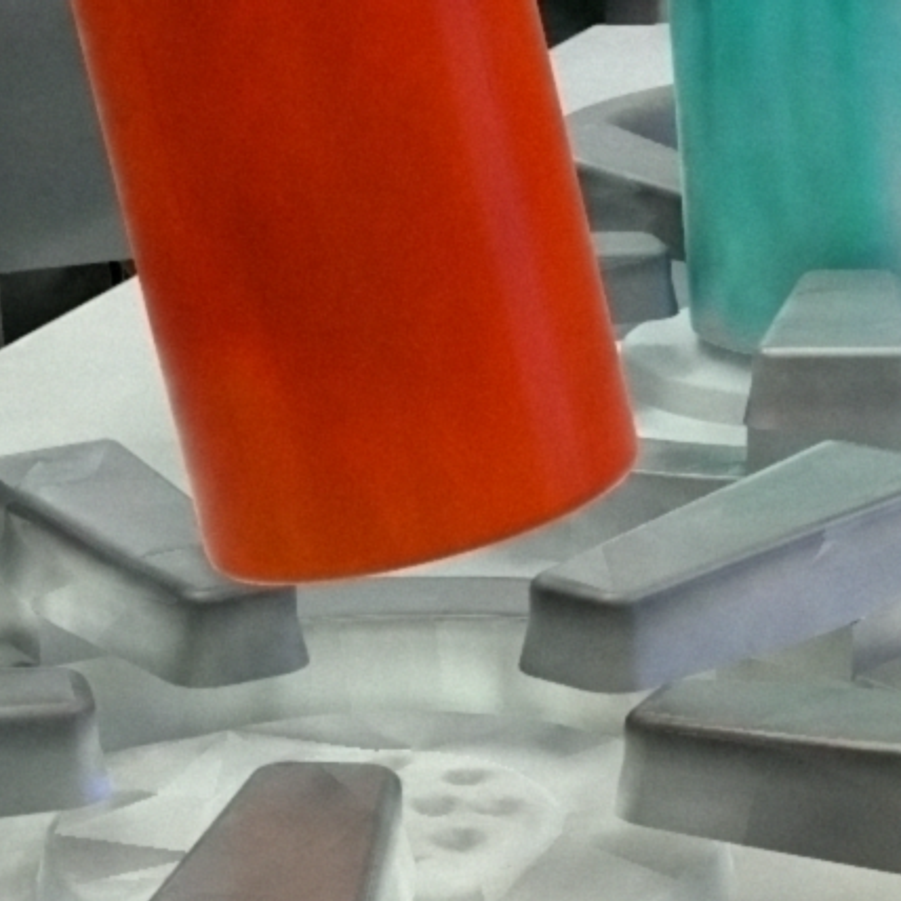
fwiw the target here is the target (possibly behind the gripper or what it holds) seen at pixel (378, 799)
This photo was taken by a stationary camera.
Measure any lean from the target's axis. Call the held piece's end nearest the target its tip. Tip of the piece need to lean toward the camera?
No
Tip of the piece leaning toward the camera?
Yes
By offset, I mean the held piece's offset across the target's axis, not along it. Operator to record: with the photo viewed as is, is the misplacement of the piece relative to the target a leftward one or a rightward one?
Rightward
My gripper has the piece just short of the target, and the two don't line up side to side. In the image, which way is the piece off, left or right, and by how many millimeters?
Right, 4.4 mm
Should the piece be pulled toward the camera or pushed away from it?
pulled
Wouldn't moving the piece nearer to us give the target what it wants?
Yes
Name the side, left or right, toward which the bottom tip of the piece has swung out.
right
